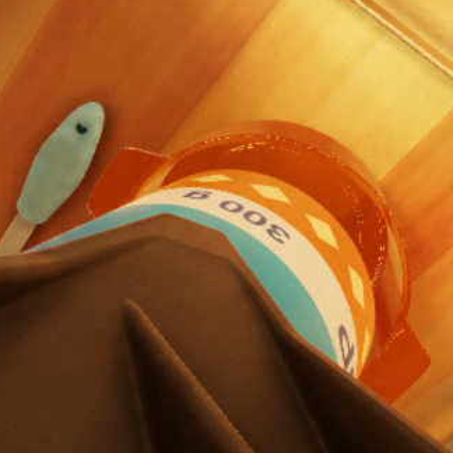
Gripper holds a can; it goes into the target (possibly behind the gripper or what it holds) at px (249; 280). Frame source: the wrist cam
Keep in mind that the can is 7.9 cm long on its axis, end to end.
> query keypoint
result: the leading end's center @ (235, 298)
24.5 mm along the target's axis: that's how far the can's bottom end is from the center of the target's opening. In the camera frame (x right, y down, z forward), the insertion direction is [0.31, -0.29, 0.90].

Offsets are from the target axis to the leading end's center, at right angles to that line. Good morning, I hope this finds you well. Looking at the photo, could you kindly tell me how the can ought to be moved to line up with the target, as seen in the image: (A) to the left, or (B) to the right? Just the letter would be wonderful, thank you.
B

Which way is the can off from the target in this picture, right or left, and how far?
Left, 2.1 mm

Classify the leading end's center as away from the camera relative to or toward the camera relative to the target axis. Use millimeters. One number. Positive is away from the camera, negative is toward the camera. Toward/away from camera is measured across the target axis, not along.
-5.7

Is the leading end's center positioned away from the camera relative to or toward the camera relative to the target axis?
Toward
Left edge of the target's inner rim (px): (118, 236)
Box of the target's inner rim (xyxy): [117, 144, 403, 402]
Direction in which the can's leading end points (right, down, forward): [0.50, -0.22, 0.84]
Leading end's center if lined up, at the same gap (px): (237, 320)
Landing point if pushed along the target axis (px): (248, 260)
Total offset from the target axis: 6.1 mm
